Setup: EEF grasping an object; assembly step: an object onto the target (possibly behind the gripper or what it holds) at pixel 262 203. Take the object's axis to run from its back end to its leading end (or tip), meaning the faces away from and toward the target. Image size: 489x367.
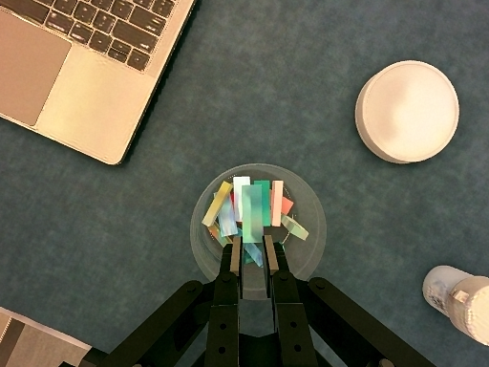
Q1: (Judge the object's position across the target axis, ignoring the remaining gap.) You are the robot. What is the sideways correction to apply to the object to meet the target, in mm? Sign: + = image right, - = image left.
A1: +12.5 mm

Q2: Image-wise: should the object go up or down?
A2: Up
